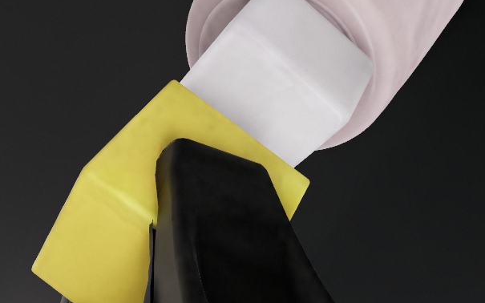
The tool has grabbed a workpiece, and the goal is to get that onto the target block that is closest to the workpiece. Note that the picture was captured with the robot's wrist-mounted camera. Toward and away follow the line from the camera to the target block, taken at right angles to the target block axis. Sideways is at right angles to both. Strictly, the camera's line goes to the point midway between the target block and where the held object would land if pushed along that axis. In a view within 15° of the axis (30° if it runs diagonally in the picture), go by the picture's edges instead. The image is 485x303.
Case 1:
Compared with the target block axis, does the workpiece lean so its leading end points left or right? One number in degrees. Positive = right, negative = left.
1

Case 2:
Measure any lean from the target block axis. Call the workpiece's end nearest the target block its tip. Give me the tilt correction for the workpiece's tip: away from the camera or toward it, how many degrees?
Toward the camera, 2°

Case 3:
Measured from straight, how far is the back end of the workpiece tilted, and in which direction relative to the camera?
2°, toward the camera

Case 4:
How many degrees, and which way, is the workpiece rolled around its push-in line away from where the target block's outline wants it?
7° counterclockwise.

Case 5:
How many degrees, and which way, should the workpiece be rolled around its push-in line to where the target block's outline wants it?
7° clockwise.

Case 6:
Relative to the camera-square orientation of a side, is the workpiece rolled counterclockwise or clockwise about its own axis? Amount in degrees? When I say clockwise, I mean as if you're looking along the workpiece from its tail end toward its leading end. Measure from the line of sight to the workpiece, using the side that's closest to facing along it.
counterclockwise, 1°

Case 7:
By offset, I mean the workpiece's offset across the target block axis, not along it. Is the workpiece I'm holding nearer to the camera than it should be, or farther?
It's farther than it should be.
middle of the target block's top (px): x=247, y=116
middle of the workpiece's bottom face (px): x=207, y=178
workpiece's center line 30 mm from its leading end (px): x=140, y=268
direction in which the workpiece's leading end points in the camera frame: [0.41, -0.53, 0.74]
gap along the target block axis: 14.4 mm
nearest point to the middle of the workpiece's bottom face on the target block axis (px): x=222, y=152
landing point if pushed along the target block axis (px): x=233, y=142
